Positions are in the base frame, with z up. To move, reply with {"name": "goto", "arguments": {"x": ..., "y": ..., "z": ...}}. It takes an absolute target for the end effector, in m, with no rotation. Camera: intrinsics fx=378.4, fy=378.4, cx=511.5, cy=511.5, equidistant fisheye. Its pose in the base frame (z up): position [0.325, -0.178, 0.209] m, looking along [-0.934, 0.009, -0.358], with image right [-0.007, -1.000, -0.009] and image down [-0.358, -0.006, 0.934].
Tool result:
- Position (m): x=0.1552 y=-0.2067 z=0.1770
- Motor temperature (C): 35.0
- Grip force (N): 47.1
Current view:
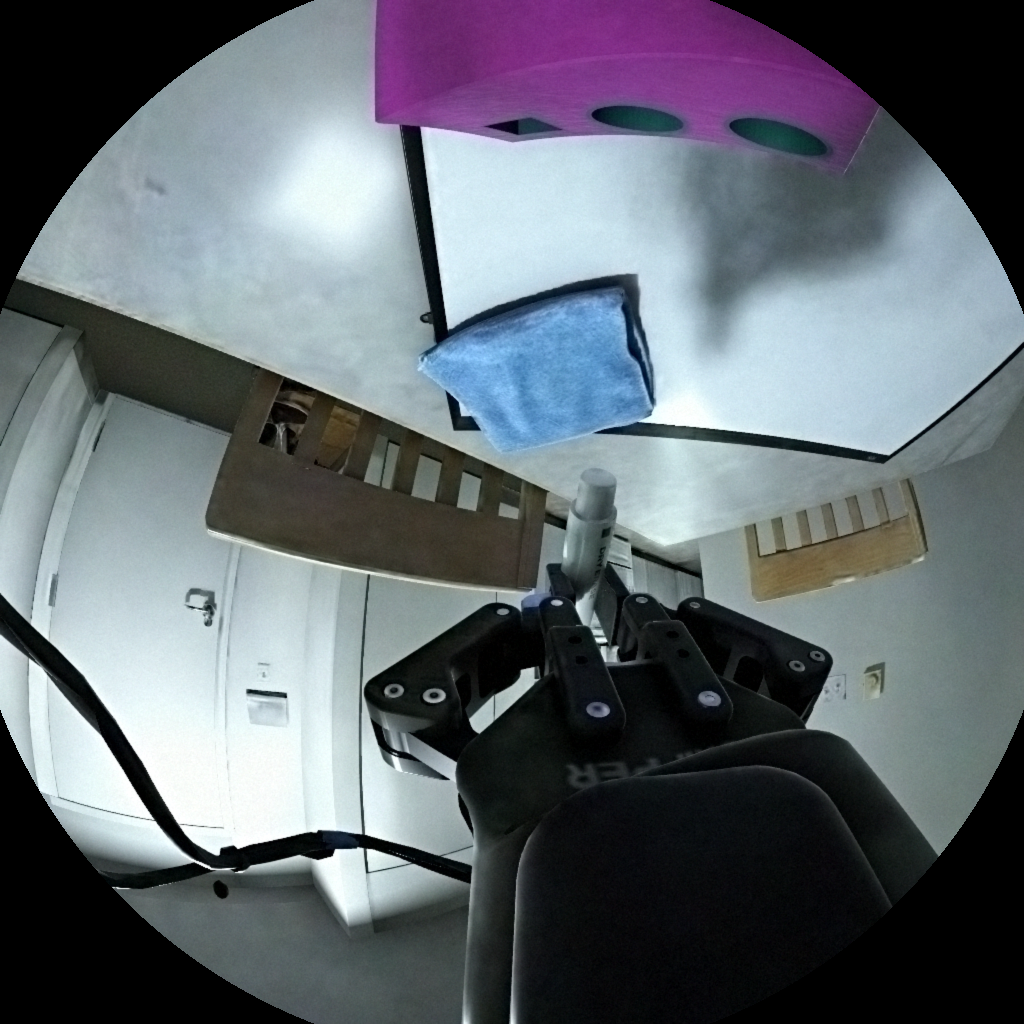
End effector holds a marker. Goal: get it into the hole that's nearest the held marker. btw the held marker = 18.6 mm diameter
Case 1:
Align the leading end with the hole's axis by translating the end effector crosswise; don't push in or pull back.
{"name": "goto", "arguments": {"x": 0.1551, "y": -0.2070, "z": 0.1769}}

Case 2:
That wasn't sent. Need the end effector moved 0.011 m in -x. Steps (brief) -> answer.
Now at x=0.1552 y=-0.2067 z=0.1770
Move by x=-0.0110 y=0.0000 z=0.0000
x: 0.1552 - 0.0110 = 0.1442
y: -0.2067 + 0.0000 = -0.2067
z: 0.1770 + 0.0000 = 0.1770
So: {"name": "goto", "arguments": {"x": 0.1442, "y": -0.2067, "z": 0.1770}}
